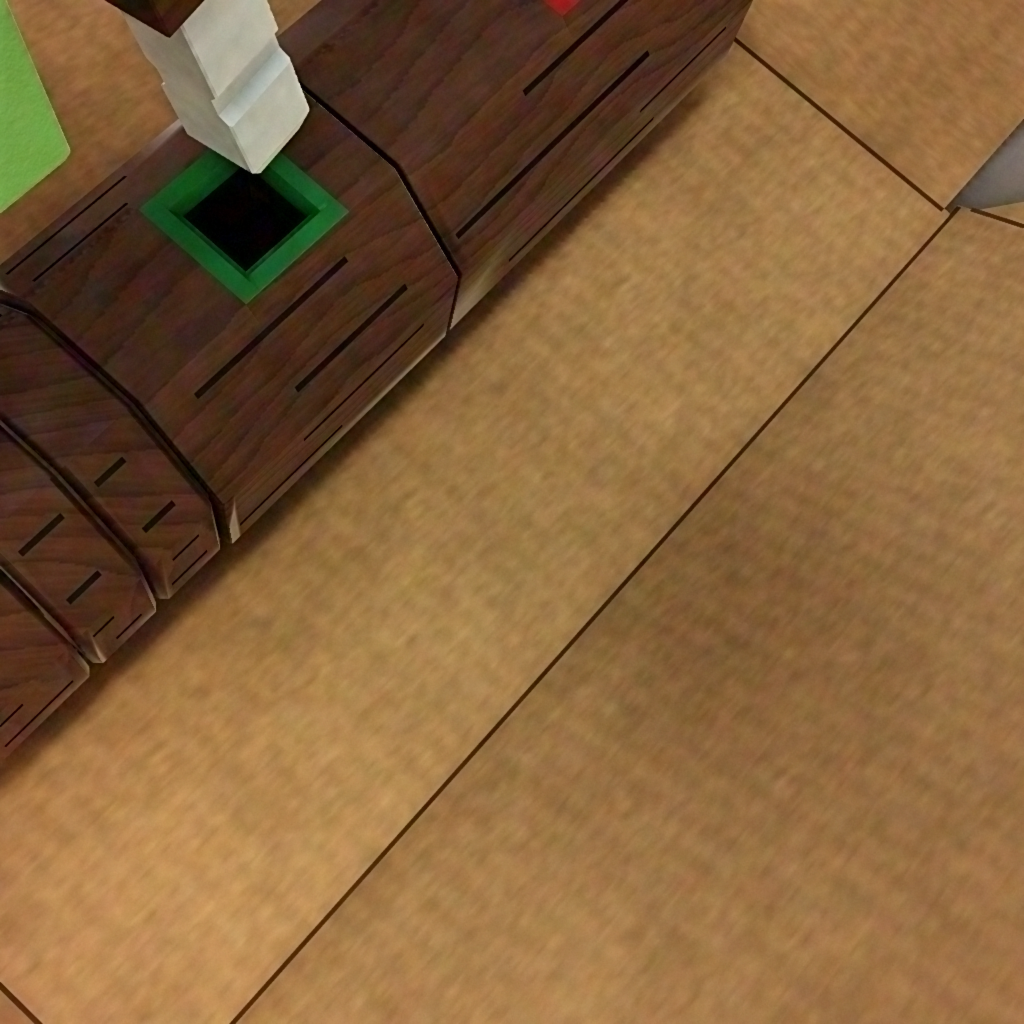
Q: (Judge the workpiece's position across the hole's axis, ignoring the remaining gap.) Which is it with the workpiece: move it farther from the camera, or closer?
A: Move it closer to the camera, 3.3 mm.
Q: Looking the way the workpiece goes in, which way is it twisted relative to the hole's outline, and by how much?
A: Counterclockwise, 5°
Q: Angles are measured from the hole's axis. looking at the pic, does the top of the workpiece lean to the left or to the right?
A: left
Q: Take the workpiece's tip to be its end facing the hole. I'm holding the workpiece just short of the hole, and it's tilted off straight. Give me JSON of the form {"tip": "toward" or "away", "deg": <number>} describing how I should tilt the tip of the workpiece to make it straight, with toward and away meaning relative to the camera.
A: {"tip": "away", "deg": 4}
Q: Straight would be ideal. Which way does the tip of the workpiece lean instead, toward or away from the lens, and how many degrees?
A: Toward the lens, 4°
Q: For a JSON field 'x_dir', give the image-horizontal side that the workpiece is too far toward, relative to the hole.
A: right
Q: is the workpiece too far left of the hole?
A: no
